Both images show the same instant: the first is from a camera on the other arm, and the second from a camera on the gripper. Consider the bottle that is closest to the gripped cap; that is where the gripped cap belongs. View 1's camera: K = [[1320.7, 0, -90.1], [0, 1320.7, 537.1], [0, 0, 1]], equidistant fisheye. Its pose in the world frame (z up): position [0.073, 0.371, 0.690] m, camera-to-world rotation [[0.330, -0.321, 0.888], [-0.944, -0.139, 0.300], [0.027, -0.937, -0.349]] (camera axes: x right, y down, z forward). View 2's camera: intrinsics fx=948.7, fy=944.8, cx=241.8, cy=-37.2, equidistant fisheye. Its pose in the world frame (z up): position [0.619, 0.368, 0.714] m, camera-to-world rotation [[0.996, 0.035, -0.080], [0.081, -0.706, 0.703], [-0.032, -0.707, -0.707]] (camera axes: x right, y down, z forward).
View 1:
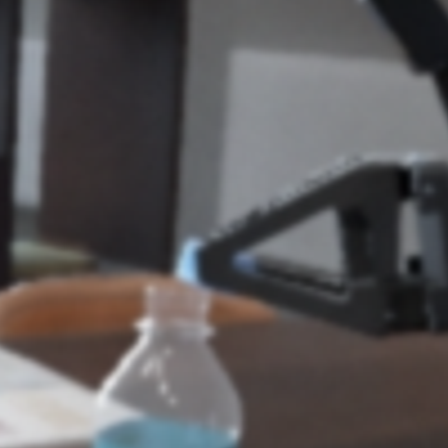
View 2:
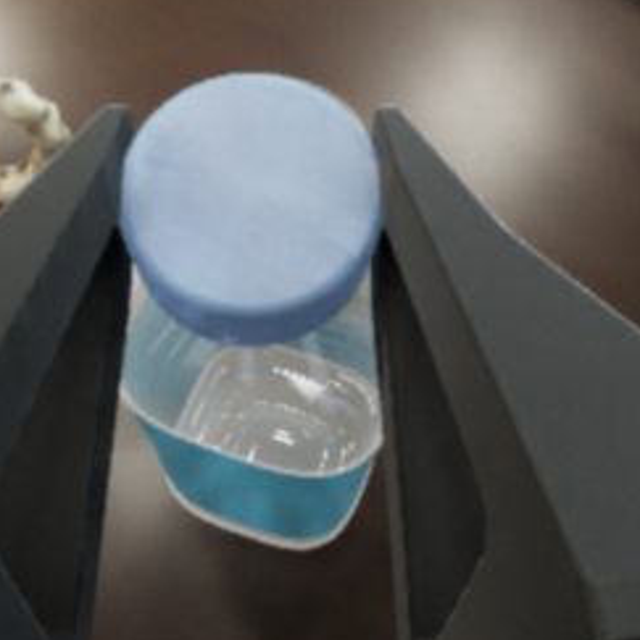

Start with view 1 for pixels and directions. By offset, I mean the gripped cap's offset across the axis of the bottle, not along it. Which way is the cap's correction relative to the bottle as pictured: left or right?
Left
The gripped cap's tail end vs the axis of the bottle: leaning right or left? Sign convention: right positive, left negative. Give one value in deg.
11
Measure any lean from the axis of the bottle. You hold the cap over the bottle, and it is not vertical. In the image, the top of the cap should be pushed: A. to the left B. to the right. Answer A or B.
A
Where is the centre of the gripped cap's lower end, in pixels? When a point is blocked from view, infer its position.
(212, 286)
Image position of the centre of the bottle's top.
(178, 289)
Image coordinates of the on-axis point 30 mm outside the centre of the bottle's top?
(183, 217)
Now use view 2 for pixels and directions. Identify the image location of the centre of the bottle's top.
(274, 150)
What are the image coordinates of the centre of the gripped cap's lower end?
(252, 230)
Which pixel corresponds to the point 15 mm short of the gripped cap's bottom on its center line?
(250, 190)
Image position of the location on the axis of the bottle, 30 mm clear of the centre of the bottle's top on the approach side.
(272, 3)
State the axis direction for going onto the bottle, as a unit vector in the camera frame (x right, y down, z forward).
[0.03, 0.71, 0.71]
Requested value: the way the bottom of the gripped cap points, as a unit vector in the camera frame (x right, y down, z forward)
[0.02, 0.56, 0.83]
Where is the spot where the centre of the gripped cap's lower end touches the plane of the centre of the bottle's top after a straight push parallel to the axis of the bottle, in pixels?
(252, 241)
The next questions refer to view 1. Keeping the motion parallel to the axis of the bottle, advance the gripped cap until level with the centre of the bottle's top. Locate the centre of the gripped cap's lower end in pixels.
(212, 293)
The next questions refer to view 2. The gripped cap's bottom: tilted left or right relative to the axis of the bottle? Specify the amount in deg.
0 deg
